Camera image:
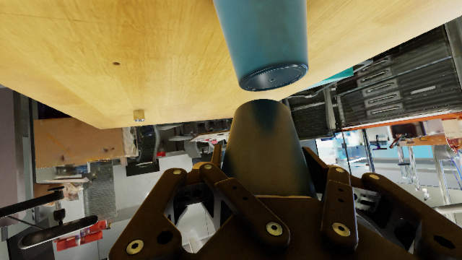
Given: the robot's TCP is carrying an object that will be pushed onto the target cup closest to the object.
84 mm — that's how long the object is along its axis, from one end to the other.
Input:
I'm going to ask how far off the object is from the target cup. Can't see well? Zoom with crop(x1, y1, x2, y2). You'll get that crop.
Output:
crop(170, 10, 350, 190)
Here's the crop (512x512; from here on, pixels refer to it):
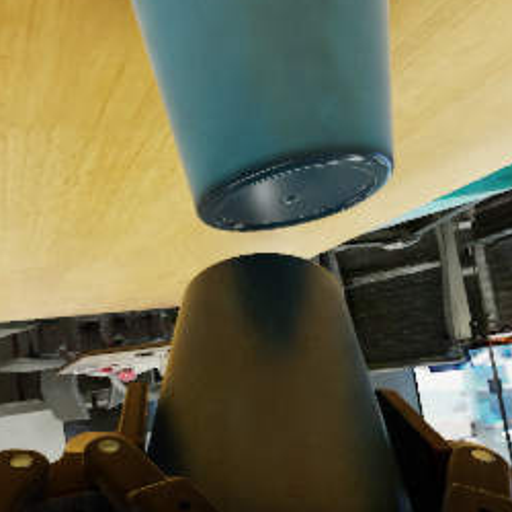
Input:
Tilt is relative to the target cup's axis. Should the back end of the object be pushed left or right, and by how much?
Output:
Right, 5°
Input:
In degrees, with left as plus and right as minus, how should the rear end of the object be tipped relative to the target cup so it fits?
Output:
-5°
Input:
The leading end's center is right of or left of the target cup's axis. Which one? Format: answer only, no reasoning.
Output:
left
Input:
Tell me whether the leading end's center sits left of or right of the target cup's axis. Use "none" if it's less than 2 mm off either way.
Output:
left
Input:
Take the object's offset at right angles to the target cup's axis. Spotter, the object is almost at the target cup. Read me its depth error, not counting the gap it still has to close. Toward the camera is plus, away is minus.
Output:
-34 mm
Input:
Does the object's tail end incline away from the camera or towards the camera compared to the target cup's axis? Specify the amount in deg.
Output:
towards, 27 degrees
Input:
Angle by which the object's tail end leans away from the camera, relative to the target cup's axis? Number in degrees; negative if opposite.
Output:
-27
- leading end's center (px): [260, 300]
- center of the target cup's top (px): [292, 202]
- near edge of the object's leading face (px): [252, 250]
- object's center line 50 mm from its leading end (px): [264, 436]
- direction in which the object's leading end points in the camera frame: [0.06, -0.86, 0.50]
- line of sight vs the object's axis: 55 degrees
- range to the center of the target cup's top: 15.5 cm
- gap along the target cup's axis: 21 mm
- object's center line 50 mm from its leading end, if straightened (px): [283, 443]
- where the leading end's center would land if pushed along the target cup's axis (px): [250, 241]
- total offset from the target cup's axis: 37 mm
